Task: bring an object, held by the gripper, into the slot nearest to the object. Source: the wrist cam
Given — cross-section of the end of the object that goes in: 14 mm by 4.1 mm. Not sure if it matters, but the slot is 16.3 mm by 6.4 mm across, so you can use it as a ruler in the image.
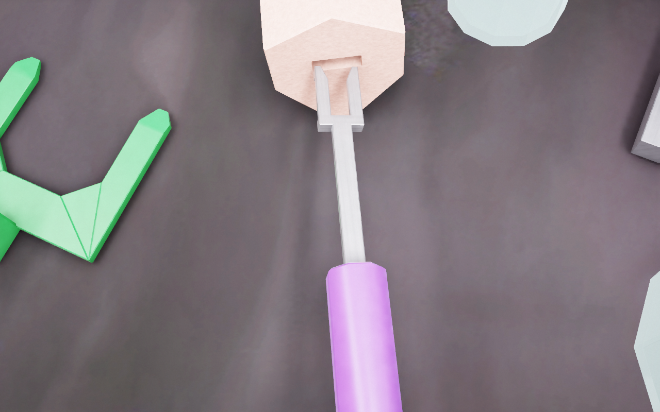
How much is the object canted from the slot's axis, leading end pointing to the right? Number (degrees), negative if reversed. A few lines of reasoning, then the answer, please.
Leading end at [335, 69]
50 mm back along its center line: [349, 210]
If it were straight, that would be at [351, 215]
The difference has a component of 1.9 px to the left
At about 3.4 px/mm, that's 1.9 / 3.4 = 0.6 mm
Its rear end leans asin(0.6 / 50) = 1° that way, so its leading end points to the right
Final answer: 1

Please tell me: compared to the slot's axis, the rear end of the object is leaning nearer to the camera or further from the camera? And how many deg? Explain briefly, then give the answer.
Leading end at [335, 69]
50 mm back along its center line: [349, 210]
If it were straight, that would be at [351, 215]
The difference has a component of 4.6 px nearer to the camera
At about 1.15 px/mm, that's 4.6 / 1.15 = 4.0 mm
Its rear end leans asin(4.0 / 50) = 5° that way, so its leading end points further from the camera
Final answer: 5 deg nearer

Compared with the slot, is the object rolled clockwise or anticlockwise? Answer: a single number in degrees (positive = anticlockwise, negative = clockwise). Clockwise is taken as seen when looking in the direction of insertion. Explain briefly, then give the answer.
Across its leading end, its midline runs from [313, 69] to [356, 69]
Matched to the slot, that would run from [313, 71] to [357, 67]
So it's rolled about 12° clockwise
Final answer: -12

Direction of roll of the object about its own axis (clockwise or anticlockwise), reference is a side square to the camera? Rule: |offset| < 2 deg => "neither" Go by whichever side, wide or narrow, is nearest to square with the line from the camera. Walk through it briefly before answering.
Across its leading end, its midline runs from [313, 69] to [356, 69]
Square to the camera, that would run from [313, 71] to [357, 67]
So it's rolled about 11° clockwise
Final answer: clockwise

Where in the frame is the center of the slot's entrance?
[336, 63]

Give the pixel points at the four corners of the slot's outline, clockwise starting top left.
[310, 61], [361, 55], [362, 65], [312, 71]

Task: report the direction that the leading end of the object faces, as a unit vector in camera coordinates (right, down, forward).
[-0.08, -0.90, 0.42]

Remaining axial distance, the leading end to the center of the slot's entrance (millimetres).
2.3 mm

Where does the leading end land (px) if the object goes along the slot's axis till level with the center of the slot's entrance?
[334, 63]
